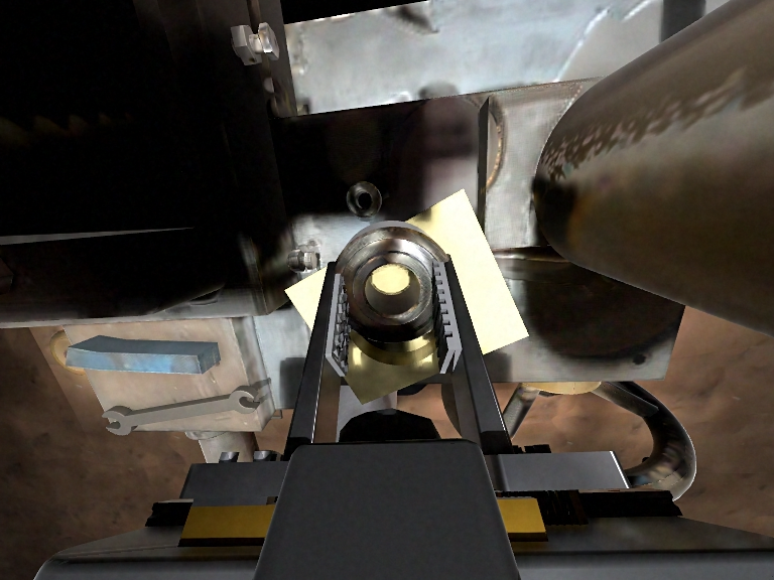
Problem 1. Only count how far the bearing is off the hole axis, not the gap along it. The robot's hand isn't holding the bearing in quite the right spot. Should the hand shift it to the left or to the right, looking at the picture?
It should shift it to the right.
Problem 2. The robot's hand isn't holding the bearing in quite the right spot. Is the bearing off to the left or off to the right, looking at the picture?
It's off to the left.
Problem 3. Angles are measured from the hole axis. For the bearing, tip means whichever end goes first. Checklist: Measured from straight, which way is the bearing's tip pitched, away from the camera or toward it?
The tip is pitched 4.9° toward the camera.
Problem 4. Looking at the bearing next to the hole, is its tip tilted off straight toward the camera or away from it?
Its tip is tilted off toward the camera.
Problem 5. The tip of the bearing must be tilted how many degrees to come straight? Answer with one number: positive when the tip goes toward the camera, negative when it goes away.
-4.9°
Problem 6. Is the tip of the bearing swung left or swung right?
It's swung left.
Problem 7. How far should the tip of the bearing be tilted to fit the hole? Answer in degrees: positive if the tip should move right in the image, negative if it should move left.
+5.5°
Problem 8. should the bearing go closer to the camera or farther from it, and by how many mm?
farther from the camera, 24.7 mm
